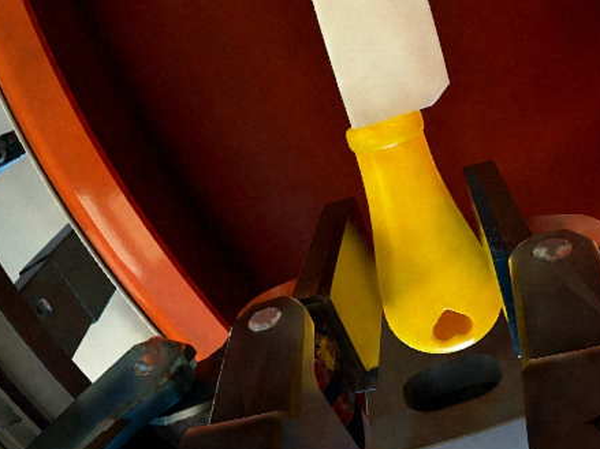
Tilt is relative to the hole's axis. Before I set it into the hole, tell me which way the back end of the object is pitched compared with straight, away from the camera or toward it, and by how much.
Away from the camera by 2°

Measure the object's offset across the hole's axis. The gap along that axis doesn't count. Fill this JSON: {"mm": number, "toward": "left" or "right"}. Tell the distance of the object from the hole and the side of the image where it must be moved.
{"mm": 5, "toward": "left"}

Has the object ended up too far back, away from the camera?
No

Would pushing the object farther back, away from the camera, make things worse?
No

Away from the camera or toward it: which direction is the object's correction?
Away from the camera.
